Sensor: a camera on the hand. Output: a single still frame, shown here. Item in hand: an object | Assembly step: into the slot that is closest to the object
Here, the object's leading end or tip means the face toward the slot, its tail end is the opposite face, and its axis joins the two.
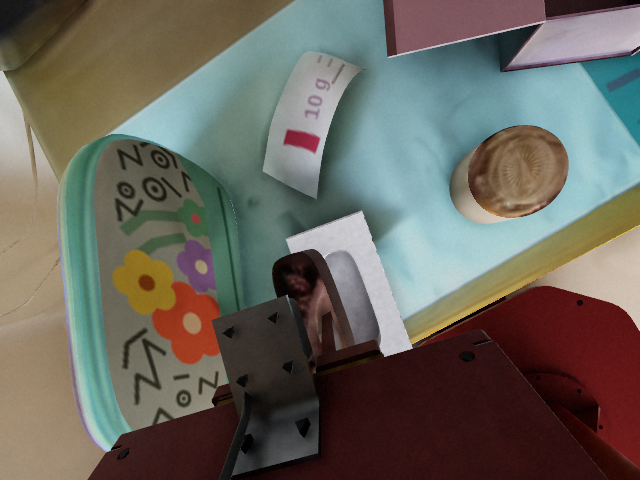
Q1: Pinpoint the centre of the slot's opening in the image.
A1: (350, 301)

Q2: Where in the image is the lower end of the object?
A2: (321, 308)

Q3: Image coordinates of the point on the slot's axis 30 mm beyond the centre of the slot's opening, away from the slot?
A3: (349, 309)

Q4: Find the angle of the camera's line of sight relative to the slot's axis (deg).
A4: 11°

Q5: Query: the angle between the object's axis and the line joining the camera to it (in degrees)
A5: 16°

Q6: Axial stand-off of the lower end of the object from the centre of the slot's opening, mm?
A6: Hard to tell from nearly end-on: about 21 to 47 mm. A look from the side would help.

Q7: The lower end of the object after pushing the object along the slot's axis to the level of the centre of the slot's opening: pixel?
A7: (327, 298)

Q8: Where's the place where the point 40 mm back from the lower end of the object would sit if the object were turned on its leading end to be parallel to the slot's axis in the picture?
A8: (313, 323)

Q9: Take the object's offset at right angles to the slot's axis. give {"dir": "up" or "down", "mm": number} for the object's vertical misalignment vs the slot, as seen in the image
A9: {"dir": "up", "mm": 1.9}

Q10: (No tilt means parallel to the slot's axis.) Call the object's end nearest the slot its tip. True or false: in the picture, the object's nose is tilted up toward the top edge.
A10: True

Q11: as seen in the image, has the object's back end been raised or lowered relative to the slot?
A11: it's been lowered.

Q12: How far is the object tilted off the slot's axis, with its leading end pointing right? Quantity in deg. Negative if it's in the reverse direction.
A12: 2

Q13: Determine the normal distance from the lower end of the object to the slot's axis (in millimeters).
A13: 18.0 mm
